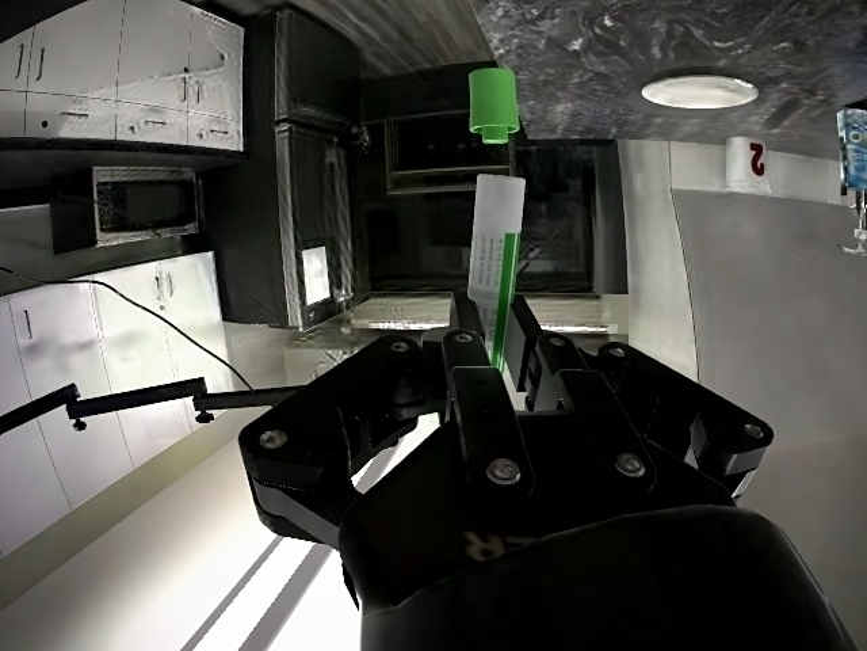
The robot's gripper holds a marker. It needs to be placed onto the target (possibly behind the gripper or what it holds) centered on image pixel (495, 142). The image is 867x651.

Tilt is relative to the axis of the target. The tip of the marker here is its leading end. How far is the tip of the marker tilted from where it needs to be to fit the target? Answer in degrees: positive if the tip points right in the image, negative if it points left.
+7°
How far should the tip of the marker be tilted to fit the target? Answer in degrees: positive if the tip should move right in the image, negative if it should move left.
-7°
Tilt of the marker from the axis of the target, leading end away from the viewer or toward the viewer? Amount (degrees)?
6° toward
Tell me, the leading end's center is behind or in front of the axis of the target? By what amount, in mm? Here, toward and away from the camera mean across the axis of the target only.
Hard to tell from this view: somewhere between 20.0 mm in front and 7.0 mm in front. I'd look again from closer, or from another side.
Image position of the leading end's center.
[501, 176]
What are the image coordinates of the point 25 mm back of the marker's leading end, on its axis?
[495, 245]
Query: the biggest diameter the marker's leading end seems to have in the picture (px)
48
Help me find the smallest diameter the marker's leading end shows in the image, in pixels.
1
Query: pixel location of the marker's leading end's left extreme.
[477, 173]
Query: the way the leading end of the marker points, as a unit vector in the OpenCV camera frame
[0.06, -0.93, -0.36]
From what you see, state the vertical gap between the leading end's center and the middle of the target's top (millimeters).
13.8
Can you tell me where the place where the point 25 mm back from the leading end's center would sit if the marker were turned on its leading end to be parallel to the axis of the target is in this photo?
[503, 246]
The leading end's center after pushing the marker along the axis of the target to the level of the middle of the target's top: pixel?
[499, 137]
